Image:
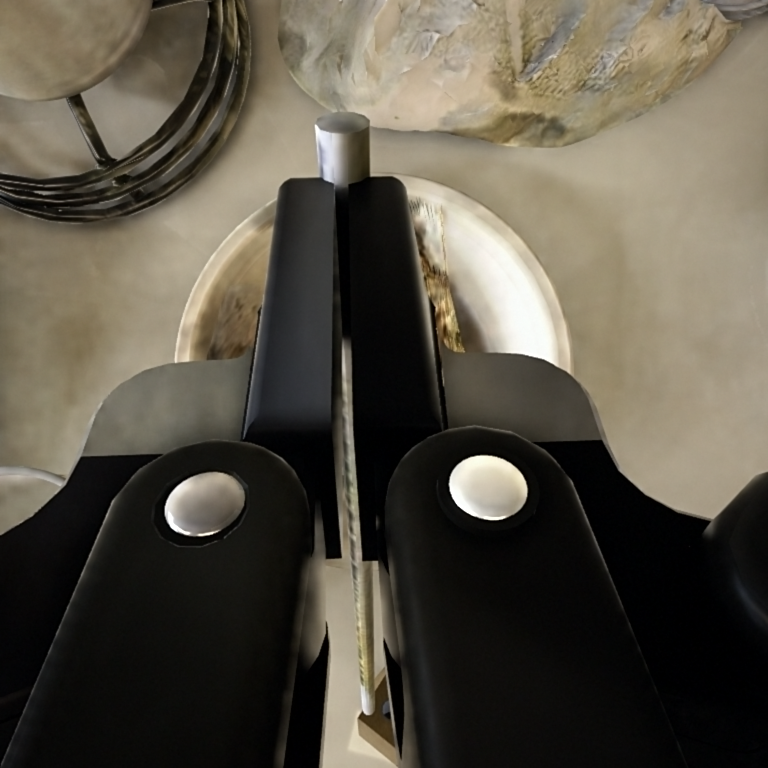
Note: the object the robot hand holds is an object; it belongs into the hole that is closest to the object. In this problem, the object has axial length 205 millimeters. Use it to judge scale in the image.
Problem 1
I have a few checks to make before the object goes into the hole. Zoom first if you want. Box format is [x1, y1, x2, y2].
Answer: [320, 640, 420, 740]
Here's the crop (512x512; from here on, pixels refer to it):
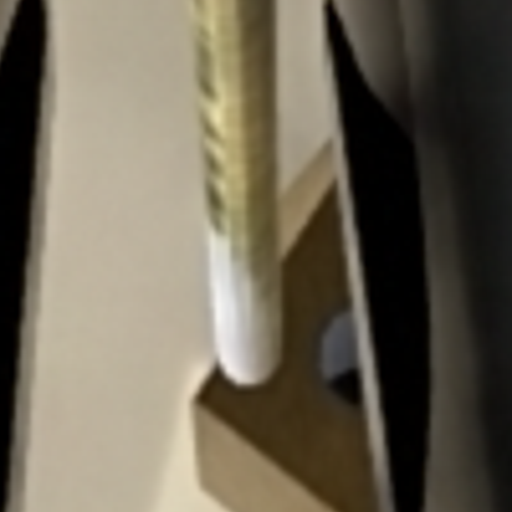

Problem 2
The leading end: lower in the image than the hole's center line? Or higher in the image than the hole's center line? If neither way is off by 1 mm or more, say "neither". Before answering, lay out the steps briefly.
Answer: Leading end at [250, 349], hole at [365, 356]
Gap along the axis ≈ 4.9 mm
Pushed straight in, it lands at [250, 363]
Its miss has a component of 7.5 px down in the image
Scale that way ≈ 15.96 px/mm
Offset = 7.5 / 15.96 = 0.5 mm
So: neither

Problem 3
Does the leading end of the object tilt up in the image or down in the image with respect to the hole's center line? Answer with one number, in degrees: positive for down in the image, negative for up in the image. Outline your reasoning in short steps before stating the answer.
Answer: Leading end at [250, 349]
50 mm back along its center line: [238, 88]
If it were straight, that would be at [248, 174]
The difference has a component of 87.5 px up in the image
At about 18.99 px/mm, that's 87.5 / 18.99 = 4.6 mm
Its tail end leans asin(4.6 / 50) = 5° that way, so its leading end points down in the image
So: 5

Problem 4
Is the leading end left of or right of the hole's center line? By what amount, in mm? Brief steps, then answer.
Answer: Leading end at [250, 349], hole at [365, 356]
Gap along the axis ≈ 4.9 mm
Pushed straight in, it lands at [250, 363]
Its miss has a component of 114.9 px left
Scale that way ≈ 14.16 px/mm
Offset = 114.9 / 14.16 = 8.1 mm
So: Left, 8.1 mm
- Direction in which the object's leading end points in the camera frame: [-0.01, 0.70, 0.72]
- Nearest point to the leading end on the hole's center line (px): [367, 342]
